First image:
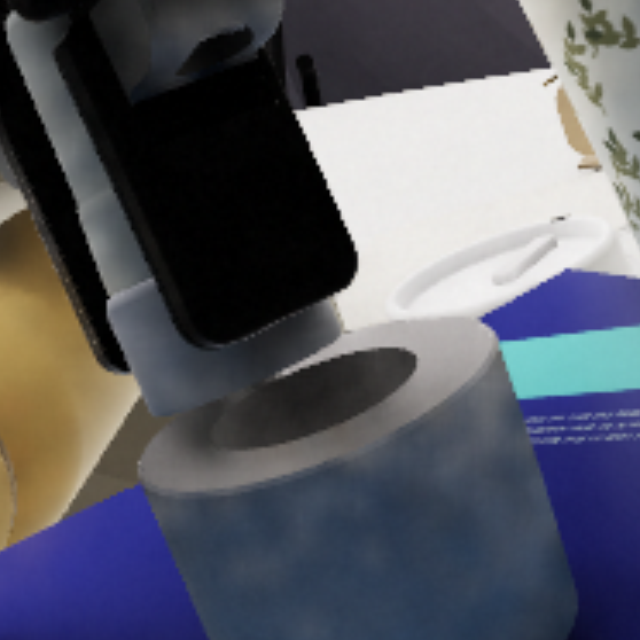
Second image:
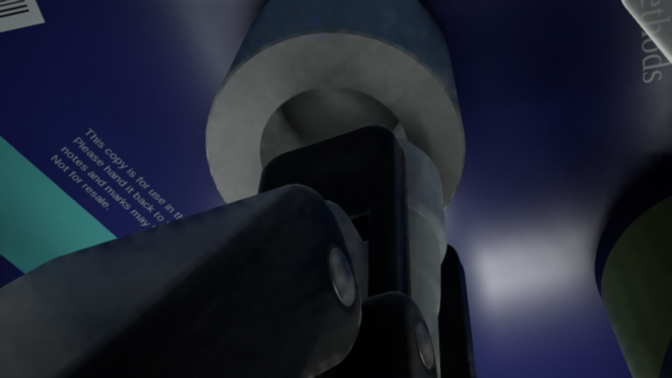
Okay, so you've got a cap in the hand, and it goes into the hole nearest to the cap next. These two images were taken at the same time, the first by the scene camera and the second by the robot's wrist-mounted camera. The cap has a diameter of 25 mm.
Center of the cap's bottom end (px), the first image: (248, 375)
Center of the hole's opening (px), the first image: (313, 396)
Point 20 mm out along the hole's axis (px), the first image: (250, 239)
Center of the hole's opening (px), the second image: (334, 156)
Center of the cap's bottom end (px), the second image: (367, 189)
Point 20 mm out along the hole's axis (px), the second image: (325, 218)
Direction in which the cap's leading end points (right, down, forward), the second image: [0.04, -0.65, 0.76]
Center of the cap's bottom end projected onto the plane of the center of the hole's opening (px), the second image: (368, 176)
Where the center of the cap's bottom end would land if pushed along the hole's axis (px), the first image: (261, 407)
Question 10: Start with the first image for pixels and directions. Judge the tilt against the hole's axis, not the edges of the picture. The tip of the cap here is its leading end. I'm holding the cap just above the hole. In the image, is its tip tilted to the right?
Yes
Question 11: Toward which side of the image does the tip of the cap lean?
Right
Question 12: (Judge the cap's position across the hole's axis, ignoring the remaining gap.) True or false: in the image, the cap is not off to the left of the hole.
False
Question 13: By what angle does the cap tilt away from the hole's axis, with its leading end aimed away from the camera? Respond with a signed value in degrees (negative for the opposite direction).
-10
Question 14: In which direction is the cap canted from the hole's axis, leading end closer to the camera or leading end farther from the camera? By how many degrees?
10 degrees closer
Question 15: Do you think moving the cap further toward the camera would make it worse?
No
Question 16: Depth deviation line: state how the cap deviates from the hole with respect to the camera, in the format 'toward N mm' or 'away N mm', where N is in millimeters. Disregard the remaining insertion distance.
away 4 mm
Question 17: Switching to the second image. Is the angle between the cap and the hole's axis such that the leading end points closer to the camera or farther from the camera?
Closer
